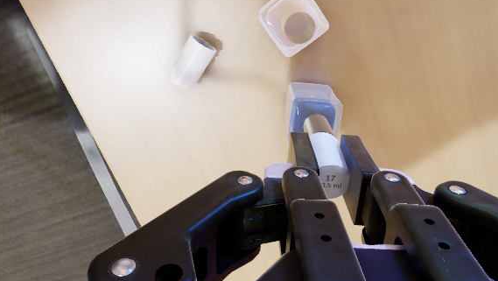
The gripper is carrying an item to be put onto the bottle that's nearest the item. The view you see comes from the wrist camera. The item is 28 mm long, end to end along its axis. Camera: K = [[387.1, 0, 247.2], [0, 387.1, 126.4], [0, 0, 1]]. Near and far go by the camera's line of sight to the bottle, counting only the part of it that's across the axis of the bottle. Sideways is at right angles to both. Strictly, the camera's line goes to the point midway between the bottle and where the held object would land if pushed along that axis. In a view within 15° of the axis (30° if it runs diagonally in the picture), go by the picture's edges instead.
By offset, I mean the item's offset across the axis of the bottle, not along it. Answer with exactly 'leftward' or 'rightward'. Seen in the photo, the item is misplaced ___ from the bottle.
leftward
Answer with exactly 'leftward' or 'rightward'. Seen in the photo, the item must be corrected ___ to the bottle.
rightward
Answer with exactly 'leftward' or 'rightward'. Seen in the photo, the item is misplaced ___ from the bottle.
leftward
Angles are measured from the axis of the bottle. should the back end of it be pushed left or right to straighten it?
right
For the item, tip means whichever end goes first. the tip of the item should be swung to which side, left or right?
left
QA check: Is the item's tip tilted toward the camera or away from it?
The tip is tilted 4° toward the camera.
